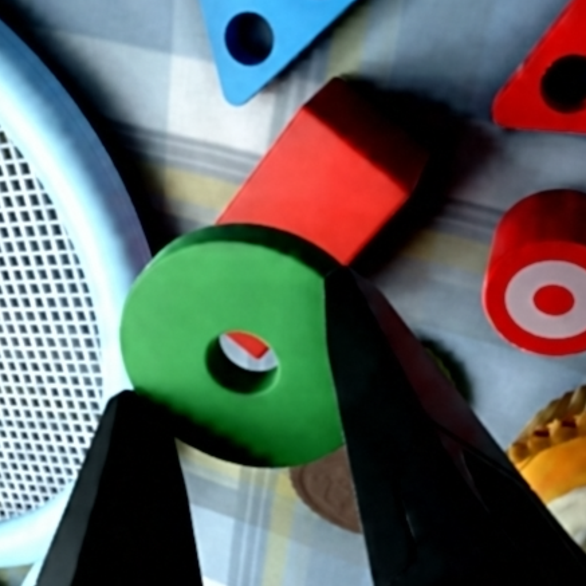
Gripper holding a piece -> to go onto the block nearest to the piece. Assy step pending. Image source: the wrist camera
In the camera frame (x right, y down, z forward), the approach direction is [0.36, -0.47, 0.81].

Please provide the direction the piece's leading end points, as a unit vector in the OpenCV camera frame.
[0.29, -0.49, 0.82]
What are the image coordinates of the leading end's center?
x=253, y=339
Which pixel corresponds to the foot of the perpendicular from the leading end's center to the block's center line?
x=198, y=351
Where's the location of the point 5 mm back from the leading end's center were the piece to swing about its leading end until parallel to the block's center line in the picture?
x=244, y=354
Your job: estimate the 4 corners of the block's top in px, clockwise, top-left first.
x=302, y=102, x=415, y=193, x=257, y=364, x=164, y=289
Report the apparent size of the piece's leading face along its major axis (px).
257 px
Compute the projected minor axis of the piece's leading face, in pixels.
211 px
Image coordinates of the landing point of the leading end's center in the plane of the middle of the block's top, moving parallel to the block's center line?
x=323, y=233
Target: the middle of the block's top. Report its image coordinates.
x=277, y=246
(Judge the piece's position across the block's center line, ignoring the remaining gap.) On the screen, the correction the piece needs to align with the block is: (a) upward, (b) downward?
(b) downward
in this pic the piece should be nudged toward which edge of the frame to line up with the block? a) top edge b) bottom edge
b
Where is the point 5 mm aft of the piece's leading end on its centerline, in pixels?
x=246, y=355
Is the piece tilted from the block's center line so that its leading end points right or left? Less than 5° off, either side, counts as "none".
none
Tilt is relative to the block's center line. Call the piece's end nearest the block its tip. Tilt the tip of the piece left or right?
Right
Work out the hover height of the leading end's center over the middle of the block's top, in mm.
47.6 mm
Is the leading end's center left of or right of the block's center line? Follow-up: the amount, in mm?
right, 10.3 mm
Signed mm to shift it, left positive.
10.3 mm
